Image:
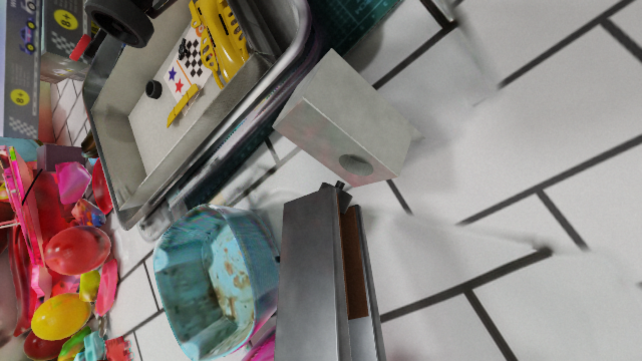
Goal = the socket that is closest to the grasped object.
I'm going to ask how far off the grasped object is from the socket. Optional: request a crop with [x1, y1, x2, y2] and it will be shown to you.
[280, 120, 390, 230]
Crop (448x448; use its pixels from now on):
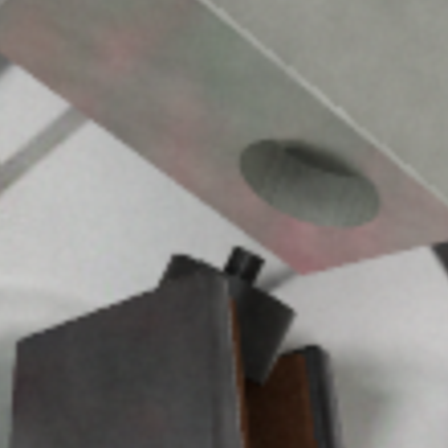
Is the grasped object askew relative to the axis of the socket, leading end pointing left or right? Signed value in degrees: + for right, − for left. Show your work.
Leading end at (249, 253)
10 mm back along its center line: (211, 331)
If it were straight, that would be at (217, 328)
The difference has a component of 5.0 px left
At about 8.8 px/mm, that's 5.0 / 8.8 = 0.6 mm
Its rear end leans asin(0.6 / 10) = 3° that way, so its leading end points right
Answer: +3
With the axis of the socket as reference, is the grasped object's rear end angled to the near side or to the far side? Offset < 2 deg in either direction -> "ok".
Far side
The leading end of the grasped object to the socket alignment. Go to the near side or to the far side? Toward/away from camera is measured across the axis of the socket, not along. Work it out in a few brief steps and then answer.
Leading end at (249, 253), socket at (308, 185)
Gap along the axis ≈ 10.1 mm
Pushed straight in, it lands at (279, 183)
Its miss has a component of 9.4 px to the far side
Scale that way ≈ 4.23 px/mm
Offset = 9.4 / 4.23 = 2.2 mm
Answer: Near side
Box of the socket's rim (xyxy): [239, 138, 380, 228]
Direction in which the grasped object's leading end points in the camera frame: [0.45, -0.89, 0.12]
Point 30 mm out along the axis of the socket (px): (215, 413)
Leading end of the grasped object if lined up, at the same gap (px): (279, 257)
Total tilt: 17 deg
